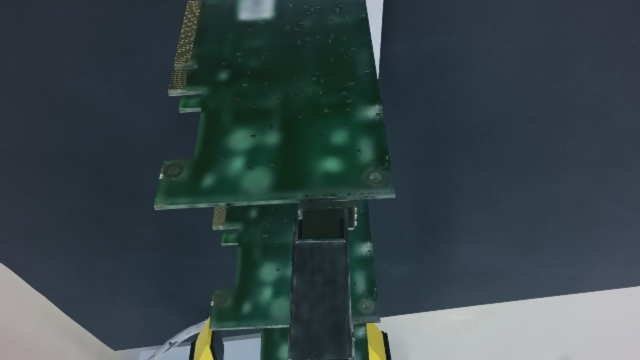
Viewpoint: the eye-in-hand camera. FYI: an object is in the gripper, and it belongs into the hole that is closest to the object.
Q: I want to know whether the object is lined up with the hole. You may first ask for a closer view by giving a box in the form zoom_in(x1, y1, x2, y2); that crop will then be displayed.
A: zoom_in(180, 70, 470, 360)
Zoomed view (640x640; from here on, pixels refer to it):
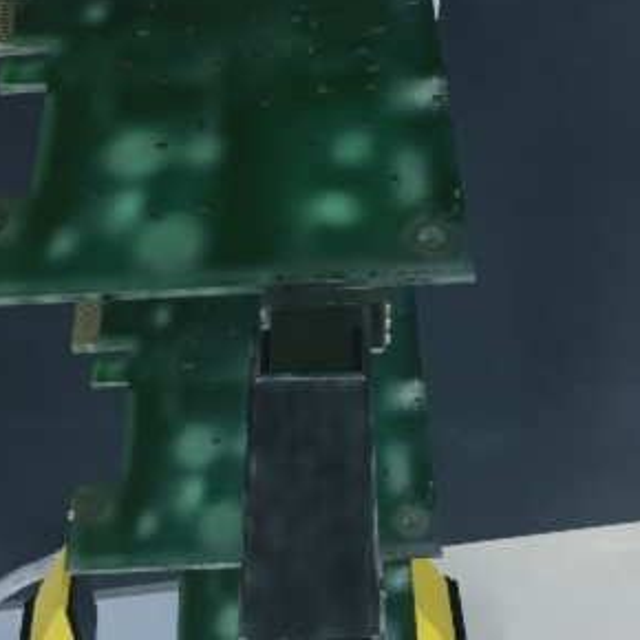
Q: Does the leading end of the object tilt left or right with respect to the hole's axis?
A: Right
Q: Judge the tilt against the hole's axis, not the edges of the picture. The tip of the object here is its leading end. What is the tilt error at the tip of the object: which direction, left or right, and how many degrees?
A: Right, 2°
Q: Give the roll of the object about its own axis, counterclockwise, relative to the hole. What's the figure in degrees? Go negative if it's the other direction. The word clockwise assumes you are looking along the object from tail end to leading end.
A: 0
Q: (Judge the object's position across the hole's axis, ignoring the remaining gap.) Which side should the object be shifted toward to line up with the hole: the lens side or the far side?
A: the far side
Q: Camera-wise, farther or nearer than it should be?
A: Nearer
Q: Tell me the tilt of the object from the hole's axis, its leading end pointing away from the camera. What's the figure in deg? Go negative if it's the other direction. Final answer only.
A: 1
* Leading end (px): (312, 323)
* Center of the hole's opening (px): (326, 328)
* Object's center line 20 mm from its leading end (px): (311, 475)
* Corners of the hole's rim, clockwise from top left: (266, 307), (385, 301), (384, 348), (271, 354)
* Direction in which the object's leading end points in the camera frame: [0.00, -0.76, 0.65]
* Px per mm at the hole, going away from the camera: 4.8
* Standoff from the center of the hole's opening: 2.4 mm
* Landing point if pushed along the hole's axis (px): (311, 306)
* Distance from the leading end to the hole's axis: 4.8 mm
